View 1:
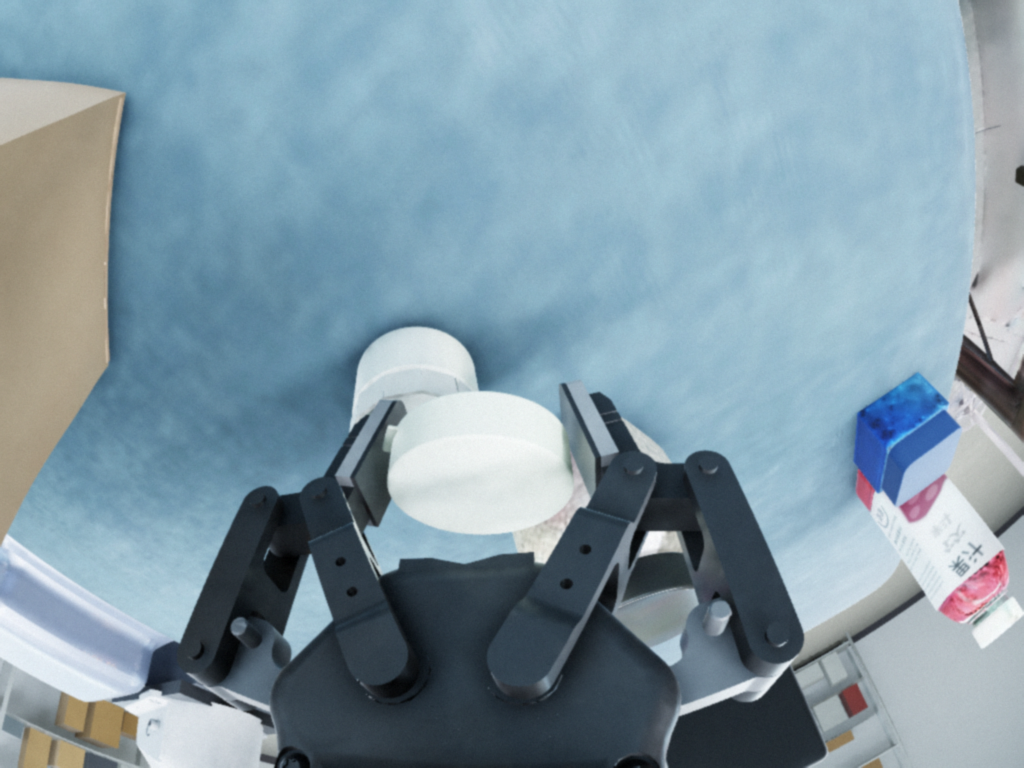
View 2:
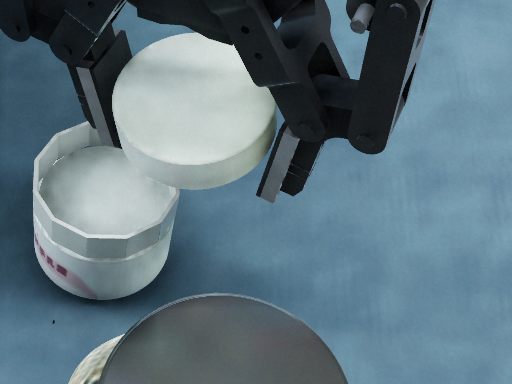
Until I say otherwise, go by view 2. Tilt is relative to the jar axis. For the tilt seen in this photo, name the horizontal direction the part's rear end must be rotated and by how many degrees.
Right, 10.9°
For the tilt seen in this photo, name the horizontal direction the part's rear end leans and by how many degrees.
Left, 10.9°
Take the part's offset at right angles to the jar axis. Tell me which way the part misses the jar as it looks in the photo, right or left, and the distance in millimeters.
Right, 28.4 millimeters
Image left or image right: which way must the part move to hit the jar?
Image left
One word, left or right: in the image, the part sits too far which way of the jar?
right
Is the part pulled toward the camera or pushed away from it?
pushed
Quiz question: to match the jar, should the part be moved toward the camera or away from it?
Toward it
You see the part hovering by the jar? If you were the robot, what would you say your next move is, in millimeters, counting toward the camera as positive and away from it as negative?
+8.7 mm
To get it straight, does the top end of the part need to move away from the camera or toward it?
Away
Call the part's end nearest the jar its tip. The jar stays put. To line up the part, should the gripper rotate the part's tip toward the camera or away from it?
Rotate the tip 4.1° toward the camera.
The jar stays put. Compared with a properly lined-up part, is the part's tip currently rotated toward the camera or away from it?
The tip is rotated 4.1° away from the camera.
